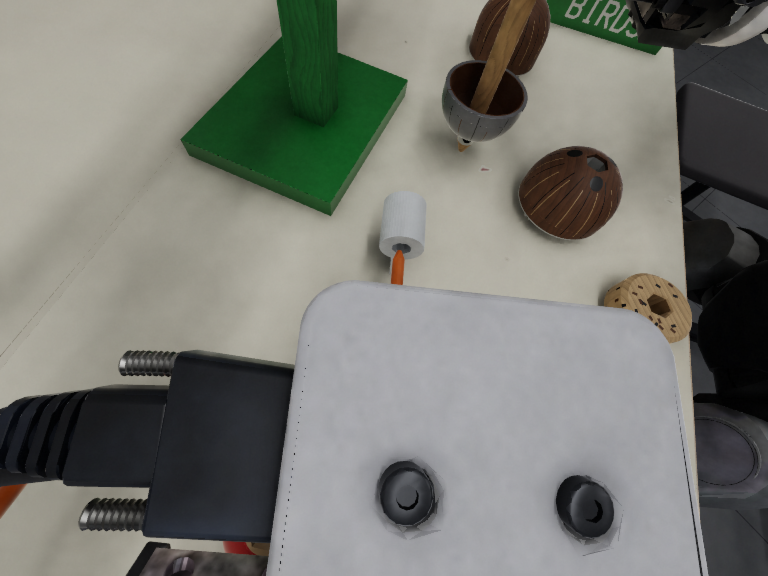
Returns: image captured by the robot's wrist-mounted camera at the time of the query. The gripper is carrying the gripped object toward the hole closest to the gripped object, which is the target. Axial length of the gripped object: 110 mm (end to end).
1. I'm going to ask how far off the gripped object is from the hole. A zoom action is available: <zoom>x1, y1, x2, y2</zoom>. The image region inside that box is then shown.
<zoom>340, 190, 440, 290</zoom>
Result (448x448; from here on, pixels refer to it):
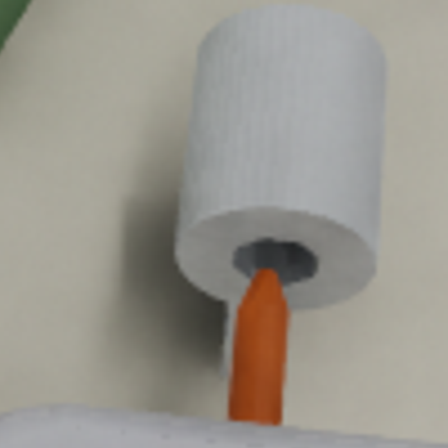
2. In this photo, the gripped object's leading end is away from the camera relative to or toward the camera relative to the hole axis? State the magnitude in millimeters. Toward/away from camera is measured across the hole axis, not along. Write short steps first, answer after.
Leading end at [265, 273], hole at [275, 262]
Gap along the axis ≈ 8.0 mm
Pushed straight in, it lands at [270, 219]
Its miss has a component of 42.3 px toward the camera
Scale that way ≈ 4.02 px/mm
Offset = 42.3 / 4.02 = 10.5 mm
So: 10.5 mm toward
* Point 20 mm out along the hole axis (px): [264, 395]
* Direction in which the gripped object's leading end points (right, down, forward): [0.09, -0.91, 0.40]
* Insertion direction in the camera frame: [0.09, -0.91, 0.41]
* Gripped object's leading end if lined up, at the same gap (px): [271, 314]
